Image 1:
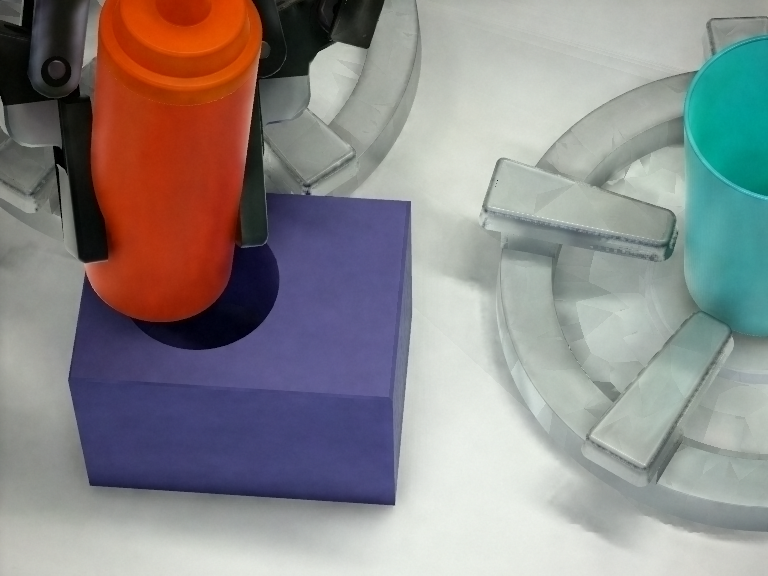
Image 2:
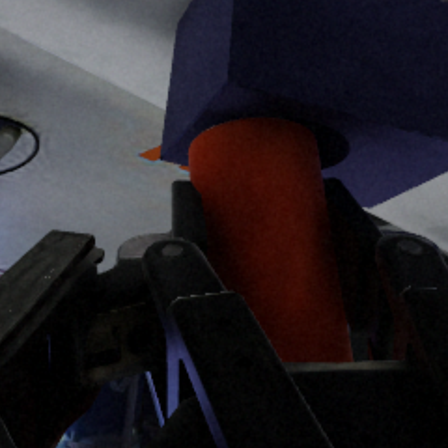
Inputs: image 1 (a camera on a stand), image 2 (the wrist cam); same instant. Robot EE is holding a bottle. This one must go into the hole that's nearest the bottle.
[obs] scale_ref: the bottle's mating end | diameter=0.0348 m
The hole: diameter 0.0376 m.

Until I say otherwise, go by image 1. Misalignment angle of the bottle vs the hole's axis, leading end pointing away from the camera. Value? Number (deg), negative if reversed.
-2.2
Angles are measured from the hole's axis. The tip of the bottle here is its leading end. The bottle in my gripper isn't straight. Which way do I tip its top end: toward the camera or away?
Toward the camera.
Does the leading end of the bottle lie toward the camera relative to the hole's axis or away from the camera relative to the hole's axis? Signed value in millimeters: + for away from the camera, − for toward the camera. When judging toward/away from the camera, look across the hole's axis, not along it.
5
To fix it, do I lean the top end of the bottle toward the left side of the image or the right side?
Left side
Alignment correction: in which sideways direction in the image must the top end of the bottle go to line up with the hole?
Left
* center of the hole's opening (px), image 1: (199, 281)
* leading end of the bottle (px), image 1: (157, 264)
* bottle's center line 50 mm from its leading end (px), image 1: (170, 132)
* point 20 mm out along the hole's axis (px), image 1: (194, 234)
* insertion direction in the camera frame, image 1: [0.01, 0.53, 0.85]
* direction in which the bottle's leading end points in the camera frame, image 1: [-0.12, 0.58, 0.81]
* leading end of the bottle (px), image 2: (251, 145)
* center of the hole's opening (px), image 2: (281, 147)
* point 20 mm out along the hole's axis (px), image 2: (279, 216)
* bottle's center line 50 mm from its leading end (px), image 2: (272, 341)
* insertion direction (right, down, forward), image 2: [0.11, -0.86, 0.50]
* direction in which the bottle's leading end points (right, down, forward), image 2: [-0.03, -0.85, 0.53]
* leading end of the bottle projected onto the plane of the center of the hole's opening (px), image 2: (251, 136)
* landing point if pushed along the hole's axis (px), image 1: (158, 269)
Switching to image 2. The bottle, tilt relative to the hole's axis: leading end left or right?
left
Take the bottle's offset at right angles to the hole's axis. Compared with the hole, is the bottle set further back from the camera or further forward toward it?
Further forward
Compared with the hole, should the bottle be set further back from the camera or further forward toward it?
Further back
